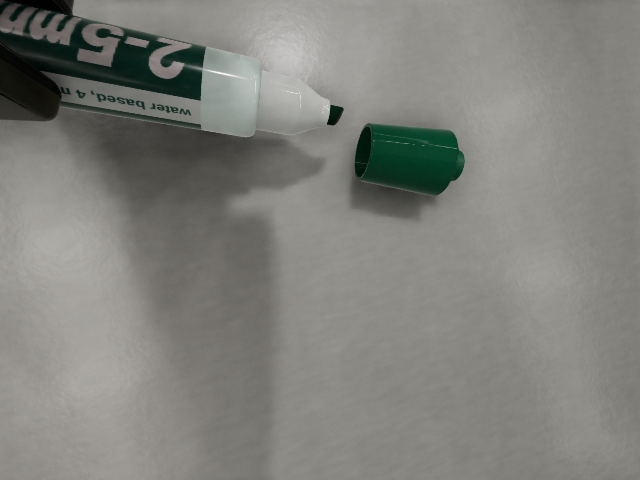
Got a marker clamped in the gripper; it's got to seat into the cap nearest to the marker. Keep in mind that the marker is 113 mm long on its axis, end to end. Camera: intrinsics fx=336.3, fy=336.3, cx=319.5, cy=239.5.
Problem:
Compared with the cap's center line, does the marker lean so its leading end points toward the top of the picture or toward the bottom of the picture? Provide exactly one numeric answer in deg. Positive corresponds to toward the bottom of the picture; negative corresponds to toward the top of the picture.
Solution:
1
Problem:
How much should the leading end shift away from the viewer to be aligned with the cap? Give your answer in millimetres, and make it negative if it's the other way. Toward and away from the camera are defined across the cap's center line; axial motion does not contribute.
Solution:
2.7
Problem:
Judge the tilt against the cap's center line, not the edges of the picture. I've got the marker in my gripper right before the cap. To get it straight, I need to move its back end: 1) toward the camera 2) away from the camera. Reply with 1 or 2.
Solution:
2
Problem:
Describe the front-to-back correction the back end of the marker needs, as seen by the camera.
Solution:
Leaning away from the camera
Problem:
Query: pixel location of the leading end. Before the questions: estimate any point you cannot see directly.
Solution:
[343, 115]
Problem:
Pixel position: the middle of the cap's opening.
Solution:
[362, 152]
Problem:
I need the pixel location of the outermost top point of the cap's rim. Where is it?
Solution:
[367, 126]
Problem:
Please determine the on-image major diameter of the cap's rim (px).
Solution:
51 px
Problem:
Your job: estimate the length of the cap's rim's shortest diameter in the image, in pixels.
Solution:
14 px
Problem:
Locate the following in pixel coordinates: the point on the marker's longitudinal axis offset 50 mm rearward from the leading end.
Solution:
[123, 71]
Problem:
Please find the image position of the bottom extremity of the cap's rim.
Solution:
[358, 176]
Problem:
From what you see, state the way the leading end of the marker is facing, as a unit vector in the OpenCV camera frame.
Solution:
[0.96, 0.09, 0.27]
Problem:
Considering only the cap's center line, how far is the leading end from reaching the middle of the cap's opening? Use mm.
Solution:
7.6 mm
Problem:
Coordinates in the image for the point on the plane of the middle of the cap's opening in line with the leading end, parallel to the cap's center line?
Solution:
[371, 119]
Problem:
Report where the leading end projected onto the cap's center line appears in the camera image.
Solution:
[336, 148]
